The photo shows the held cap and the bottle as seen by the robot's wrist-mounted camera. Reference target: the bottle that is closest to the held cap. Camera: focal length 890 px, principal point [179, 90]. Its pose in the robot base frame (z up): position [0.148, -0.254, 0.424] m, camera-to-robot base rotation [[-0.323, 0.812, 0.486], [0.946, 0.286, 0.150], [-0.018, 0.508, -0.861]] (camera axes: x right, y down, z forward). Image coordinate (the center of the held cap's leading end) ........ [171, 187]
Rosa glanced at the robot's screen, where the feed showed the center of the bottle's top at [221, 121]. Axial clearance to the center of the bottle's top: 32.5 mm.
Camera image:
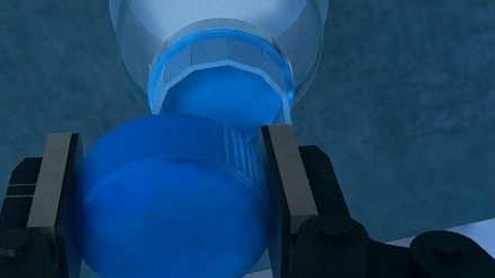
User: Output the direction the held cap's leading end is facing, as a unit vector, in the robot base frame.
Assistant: [-0.06, -0.08, -0.99]
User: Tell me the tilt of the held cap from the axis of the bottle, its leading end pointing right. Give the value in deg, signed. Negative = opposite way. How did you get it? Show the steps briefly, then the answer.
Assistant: Leading end at [171, 187]
10 mm back along its center line: [173, 219]
If it were straight, that would be at [170, 216]
The difference has a component of 2.8 px right
At about 4.92 px/mm, that's 2.8 / 4.92 = 0.6 mm
Its back end leans asin(0.6 / 10) = 3° that way, so its leading end points left
Answer: -3
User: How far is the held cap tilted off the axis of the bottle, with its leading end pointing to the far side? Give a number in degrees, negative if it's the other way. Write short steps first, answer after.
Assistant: If it were straight, the held cap would be seen about 37° from end-on
It's seen about 42° from end-on
Its back end leans 42 - 37 = 5° to the far side, so its leading end points to the near side
Answer: -5
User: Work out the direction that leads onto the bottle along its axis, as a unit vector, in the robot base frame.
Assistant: [0.00, 0.00, -1.00]
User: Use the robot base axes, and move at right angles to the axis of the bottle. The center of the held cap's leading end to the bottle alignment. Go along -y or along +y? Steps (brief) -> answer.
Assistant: Move right ≈ 11.4 mm, along [-0.33, 0.94, 0.00]
Move to the far side ≈ 4.1 mm, along [0.94, 0.33, 0.00]
y: 11.4 × 0.94 + 4.1 × 0.33 = 12.1 mm
Answer: +y
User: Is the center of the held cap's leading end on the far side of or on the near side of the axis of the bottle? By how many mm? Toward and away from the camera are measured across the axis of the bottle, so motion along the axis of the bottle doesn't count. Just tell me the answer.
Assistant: near side, 4.1 mm
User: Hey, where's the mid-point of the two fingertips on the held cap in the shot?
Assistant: [171, 178]
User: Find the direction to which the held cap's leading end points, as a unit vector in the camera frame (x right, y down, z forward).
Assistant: [-0.04, -0.58, 0.81]
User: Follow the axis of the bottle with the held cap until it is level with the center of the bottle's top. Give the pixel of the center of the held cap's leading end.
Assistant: [175, 106]
